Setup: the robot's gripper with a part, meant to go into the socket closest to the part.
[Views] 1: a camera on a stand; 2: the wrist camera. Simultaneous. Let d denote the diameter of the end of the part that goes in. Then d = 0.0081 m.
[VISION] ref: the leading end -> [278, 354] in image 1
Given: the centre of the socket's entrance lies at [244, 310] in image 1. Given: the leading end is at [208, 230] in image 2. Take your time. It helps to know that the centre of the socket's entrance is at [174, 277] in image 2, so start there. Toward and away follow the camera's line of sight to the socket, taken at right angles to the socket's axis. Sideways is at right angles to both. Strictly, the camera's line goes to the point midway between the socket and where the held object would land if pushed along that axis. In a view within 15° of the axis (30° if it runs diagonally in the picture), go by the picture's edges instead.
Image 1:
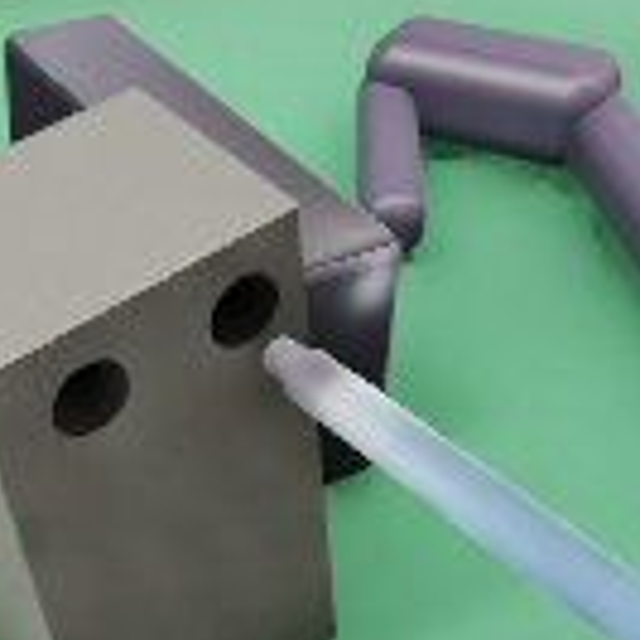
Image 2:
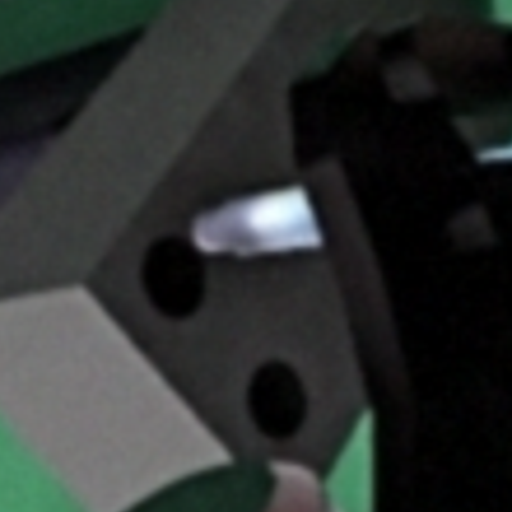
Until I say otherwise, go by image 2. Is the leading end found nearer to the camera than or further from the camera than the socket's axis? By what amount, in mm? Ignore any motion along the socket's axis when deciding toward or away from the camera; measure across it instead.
further, 4.5 mm

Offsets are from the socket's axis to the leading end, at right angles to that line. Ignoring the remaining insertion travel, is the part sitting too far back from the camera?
Yes.

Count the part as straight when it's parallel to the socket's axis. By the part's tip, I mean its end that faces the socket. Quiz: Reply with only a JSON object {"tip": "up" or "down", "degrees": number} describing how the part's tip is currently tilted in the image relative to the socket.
{"tip": "up", "degrees": 3}

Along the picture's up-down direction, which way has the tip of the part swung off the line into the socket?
Upward

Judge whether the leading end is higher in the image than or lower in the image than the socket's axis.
higher

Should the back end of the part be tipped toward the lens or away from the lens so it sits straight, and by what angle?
Away from the lens, 5°
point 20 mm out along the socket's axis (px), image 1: [331, 383]
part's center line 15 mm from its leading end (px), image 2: [276, 220]
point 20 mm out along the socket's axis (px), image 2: [271, 257]
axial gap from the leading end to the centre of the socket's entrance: 4.4 mm
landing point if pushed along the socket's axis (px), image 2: [188, 235]
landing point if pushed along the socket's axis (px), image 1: [260, 339]
